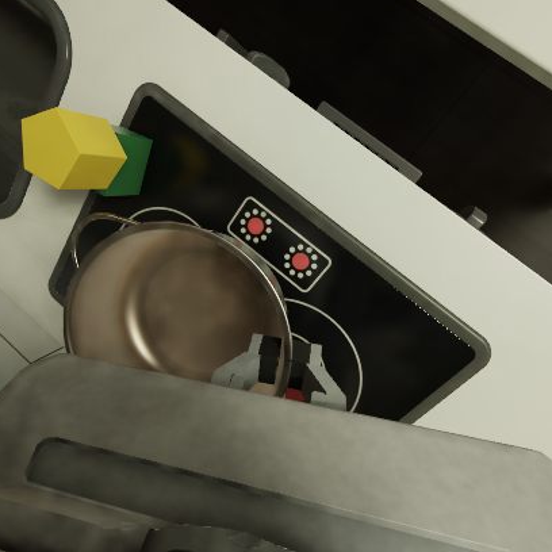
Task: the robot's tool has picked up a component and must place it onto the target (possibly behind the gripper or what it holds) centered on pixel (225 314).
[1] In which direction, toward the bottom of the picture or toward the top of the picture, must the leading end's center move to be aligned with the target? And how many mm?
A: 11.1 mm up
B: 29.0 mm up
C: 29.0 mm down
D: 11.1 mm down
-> D
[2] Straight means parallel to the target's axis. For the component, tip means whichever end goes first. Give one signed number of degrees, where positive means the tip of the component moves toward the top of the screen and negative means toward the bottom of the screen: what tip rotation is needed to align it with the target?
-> 2
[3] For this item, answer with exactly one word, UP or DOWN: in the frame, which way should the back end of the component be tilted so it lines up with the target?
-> DOWN
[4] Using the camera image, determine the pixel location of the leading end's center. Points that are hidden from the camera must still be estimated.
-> (203, 314)
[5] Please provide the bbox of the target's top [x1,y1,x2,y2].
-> [52, 91, 481, 506]
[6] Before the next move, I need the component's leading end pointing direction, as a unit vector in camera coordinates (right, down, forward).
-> [0.24, -0.23, 0.94]
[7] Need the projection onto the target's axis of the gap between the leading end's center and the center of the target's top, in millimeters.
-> 34.0 mm
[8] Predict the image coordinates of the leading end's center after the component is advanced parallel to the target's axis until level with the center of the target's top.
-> (223, 299)
